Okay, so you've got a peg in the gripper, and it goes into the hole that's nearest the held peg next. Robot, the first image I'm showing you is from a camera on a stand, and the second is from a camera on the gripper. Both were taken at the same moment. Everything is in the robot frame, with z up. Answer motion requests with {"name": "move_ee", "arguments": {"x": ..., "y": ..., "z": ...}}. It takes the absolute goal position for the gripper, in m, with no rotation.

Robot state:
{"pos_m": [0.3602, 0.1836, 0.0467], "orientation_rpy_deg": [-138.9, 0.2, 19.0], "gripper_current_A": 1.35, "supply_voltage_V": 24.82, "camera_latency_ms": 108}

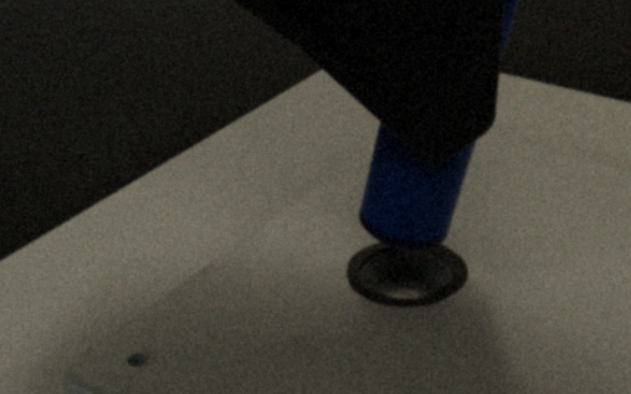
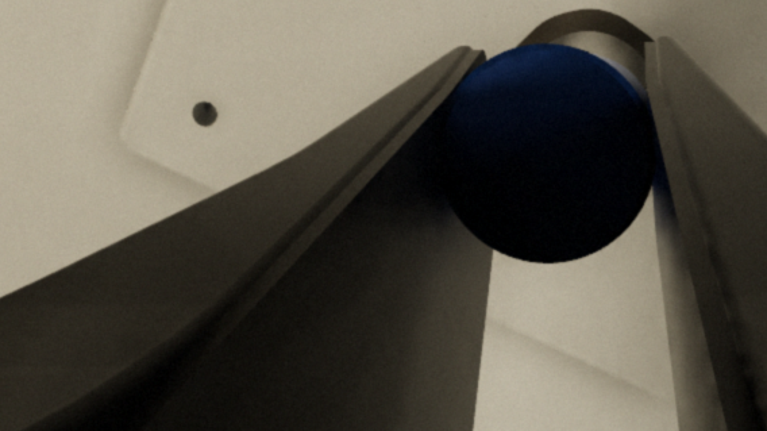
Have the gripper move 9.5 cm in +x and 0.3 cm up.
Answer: {"name": "move_ee", "arguments": {"x": 0.4552, "y": 0.1836, "z": 0.0497}}
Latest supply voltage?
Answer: 24.82 V
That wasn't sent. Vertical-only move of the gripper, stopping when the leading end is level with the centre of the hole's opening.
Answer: {"name": "move_ee", "arguments": {"x": 0.3602, "y": 0.1836, "z": 0.0368}}
